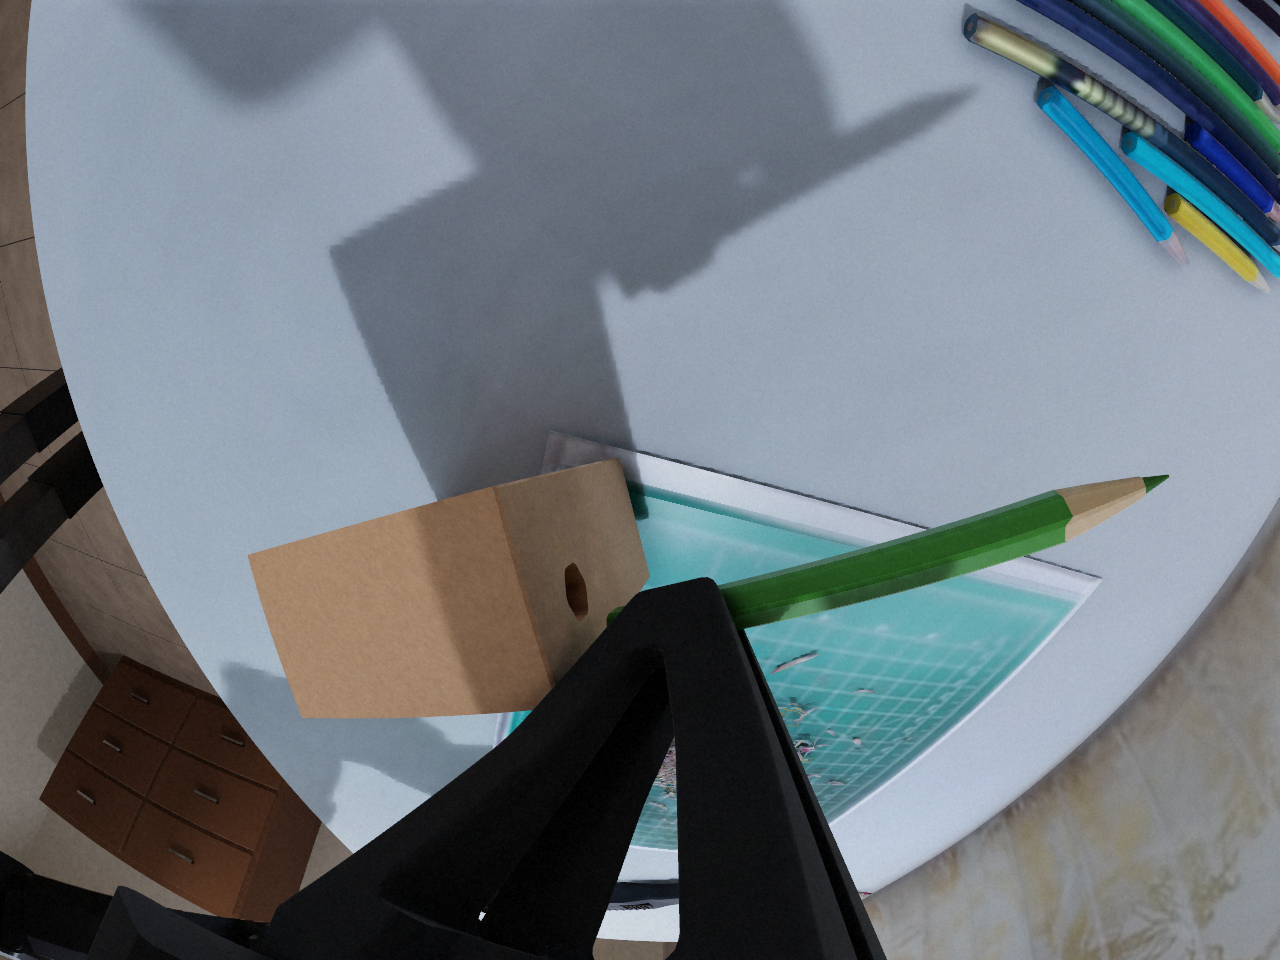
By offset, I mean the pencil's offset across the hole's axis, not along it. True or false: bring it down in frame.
False
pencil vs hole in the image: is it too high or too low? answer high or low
low
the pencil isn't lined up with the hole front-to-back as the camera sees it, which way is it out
back, away from the camera
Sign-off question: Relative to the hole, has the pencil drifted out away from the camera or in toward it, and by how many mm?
Out away from the camera, 1.7 mm
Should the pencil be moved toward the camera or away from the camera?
toward the camera
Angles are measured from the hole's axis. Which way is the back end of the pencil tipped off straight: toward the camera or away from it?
The back end is tipped toward the camera.
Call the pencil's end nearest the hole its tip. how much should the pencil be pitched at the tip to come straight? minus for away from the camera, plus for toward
+14°
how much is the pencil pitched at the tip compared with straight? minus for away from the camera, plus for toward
-14°
